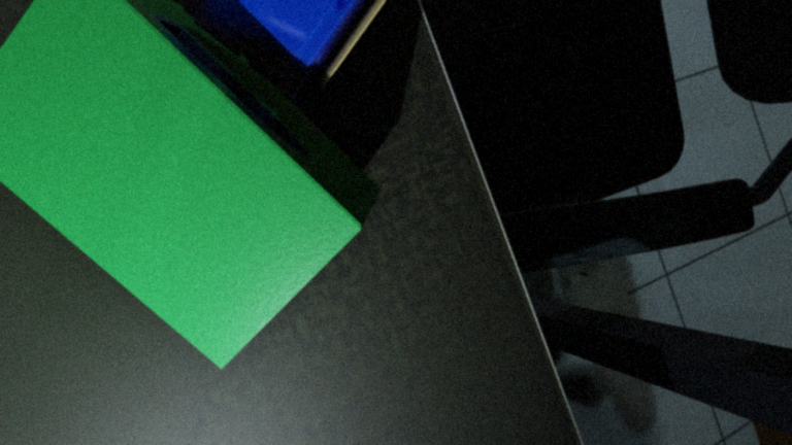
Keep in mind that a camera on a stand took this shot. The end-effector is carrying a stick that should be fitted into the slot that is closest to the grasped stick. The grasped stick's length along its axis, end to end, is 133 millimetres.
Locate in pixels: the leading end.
[246, 63]

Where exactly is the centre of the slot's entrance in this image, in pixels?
[240, 91]

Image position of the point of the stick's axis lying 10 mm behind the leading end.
[272, 25]

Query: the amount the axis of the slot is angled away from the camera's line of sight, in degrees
78°

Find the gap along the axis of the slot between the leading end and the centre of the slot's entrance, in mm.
3.7 mm

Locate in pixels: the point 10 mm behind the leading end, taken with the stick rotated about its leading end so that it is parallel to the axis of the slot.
[276, 28]

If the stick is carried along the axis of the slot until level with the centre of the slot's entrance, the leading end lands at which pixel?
[236, 76]

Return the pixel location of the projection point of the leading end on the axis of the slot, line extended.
[251, 77]

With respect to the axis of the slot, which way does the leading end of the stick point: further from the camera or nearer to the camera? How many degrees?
Nearer, 4°

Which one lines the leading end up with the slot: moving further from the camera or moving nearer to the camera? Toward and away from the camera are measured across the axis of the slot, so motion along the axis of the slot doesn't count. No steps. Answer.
Nearer

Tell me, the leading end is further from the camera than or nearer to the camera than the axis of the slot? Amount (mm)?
Further, 9.8 mm
